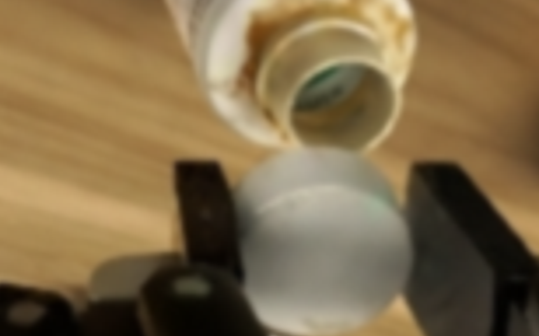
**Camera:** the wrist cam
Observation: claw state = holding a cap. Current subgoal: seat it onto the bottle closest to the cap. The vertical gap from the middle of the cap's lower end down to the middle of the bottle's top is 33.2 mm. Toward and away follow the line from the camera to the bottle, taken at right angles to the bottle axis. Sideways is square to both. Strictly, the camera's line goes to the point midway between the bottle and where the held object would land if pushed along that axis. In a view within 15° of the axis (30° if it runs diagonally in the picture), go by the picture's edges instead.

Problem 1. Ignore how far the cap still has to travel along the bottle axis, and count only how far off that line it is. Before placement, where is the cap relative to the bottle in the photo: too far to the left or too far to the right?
It's too far to the left.
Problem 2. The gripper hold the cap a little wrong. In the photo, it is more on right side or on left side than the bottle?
Left side
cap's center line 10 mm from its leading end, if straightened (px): [327, 262]
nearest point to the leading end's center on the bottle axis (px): [409, 218]
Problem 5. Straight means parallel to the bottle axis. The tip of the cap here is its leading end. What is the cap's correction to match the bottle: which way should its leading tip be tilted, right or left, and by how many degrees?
Left, 4 degrees
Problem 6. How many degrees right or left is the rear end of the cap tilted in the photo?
4° left.
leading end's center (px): [308, 222]
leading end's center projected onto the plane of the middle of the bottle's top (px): [255, 112]
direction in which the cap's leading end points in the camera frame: [0.01, -0.49, 0.87]
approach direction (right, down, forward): [-0.10, -0.52, 0.85]
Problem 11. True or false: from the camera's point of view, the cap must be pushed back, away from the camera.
True
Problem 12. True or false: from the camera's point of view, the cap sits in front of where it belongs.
True
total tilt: 6 degrees
